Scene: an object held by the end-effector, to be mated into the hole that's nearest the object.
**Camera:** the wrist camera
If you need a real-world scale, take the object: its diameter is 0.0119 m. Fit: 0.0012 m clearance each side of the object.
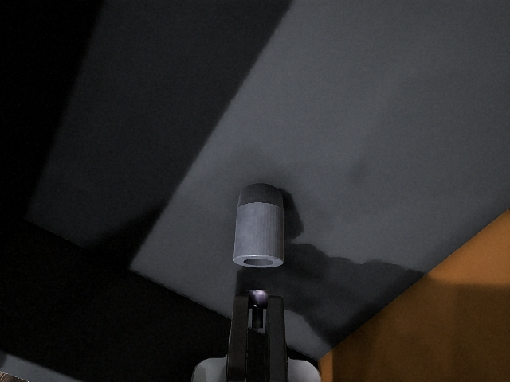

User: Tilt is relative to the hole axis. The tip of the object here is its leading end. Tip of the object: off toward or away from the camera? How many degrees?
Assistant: Toward, 4°
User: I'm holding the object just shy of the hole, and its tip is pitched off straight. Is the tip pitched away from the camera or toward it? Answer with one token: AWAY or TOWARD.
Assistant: TOWARD
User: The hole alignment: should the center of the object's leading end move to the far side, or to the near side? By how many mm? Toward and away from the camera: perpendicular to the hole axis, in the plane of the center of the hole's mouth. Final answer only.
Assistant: Near side, 2.4 mm
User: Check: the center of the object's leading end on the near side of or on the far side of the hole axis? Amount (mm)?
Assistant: Far side, 2.4 mm
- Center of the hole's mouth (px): (258, 262)
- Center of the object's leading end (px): (258, 290)
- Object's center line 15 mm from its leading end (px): (257, 325)
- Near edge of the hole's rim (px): (258, 258)
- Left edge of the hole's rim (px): (243, 261)
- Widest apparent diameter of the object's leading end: 25 px
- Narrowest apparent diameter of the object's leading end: 2 px
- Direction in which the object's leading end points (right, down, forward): [0.02, -0.93, 0.36]
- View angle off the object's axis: 87°
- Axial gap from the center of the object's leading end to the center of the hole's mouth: 12.4 mm
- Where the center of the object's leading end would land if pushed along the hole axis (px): (258, 263)
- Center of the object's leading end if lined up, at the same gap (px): (257, 289)
